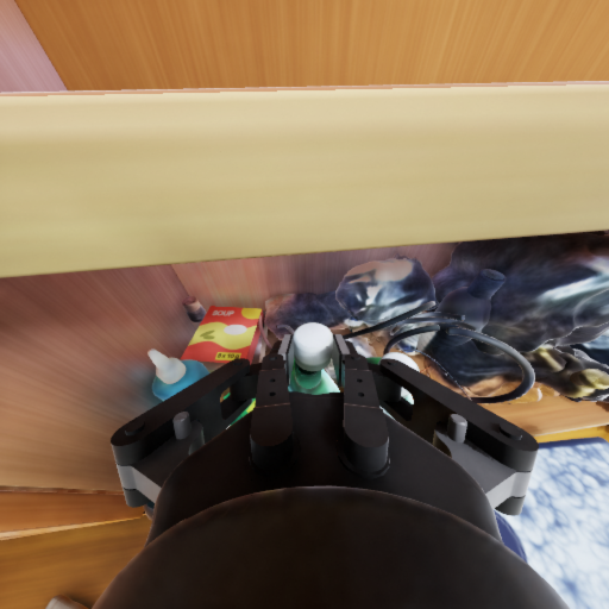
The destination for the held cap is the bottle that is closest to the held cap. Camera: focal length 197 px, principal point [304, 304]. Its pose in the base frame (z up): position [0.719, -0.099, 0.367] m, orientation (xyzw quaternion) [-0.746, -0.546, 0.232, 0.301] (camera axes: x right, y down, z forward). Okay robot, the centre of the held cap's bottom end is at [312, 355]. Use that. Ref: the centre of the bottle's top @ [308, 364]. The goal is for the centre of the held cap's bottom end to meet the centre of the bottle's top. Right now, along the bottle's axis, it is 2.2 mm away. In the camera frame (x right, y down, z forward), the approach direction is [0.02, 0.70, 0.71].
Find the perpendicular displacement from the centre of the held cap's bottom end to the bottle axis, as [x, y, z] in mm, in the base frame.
[5.5, -5.8, 0.0]

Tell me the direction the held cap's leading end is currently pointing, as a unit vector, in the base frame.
[0.13, -0.04, -0.99]

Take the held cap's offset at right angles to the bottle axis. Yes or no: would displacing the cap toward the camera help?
Yes

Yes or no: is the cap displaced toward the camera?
No

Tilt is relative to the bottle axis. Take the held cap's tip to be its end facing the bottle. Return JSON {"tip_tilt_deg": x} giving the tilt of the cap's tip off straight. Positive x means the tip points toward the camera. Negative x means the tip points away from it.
{"tip_tilt_deg": 8}

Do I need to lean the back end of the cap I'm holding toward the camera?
Yes.

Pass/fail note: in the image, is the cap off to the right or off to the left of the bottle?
Off to the right

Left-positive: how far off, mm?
-4 mm

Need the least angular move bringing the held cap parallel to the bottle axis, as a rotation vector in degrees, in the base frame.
[2, 8, 0]
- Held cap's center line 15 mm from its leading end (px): [312, 342]
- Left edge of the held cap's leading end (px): [294, 354]
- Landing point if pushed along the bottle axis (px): [312, 356]
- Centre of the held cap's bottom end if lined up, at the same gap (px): [308, 362]
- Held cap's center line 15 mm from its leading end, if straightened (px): [313, 344]
